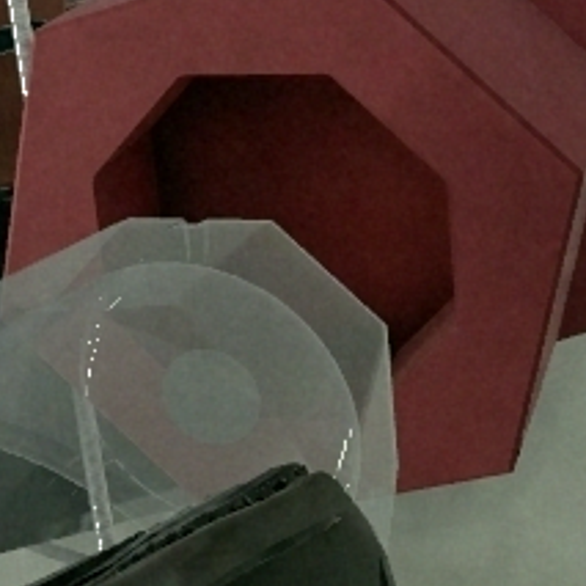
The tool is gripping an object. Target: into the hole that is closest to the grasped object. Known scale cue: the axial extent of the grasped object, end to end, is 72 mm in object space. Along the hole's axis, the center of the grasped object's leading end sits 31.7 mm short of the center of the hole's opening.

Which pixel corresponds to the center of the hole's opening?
(270,251)
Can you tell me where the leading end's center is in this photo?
(217,387)
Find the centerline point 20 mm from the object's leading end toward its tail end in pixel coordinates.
(162,464)
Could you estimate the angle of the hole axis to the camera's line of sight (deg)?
28
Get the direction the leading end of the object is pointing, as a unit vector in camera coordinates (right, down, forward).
[0.28, -0.26, 0.92]
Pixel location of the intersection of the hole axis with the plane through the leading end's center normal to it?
(195,346)
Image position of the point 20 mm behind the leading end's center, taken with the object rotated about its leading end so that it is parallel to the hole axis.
(161,465)
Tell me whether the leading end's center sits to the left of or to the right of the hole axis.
Right
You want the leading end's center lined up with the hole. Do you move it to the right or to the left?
Left
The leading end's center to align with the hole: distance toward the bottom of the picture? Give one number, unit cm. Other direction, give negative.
-0.5
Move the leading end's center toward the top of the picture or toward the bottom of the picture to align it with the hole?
Up
